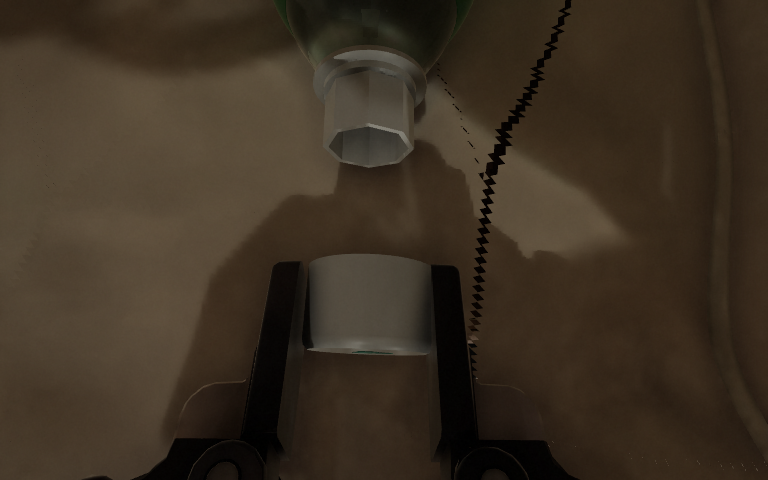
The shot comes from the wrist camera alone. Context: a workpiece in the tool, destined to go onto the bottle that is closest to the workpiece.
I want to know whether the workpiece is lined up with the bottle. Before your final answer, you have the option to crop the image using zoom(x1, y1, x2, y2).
zoom(190, 20, 540, 370)
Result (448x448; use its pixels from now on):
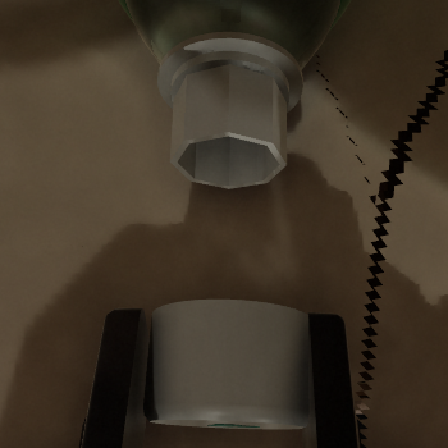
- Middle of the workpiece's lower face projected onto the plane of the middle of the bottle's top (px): [237, 155]
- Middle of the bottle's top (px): [228, 163]
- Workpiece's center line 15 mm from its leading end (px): [228, 402]
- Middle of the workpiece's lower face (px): [232, 320]
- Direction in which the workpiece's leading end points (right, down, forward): [0.04, -0.95, 0.30]
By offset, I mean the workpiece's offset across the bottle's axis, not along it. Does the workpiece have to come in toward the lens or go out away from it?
out
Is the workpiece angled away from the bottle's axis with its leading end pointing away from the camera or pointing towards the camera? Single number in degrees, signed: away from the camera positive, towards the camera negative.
1
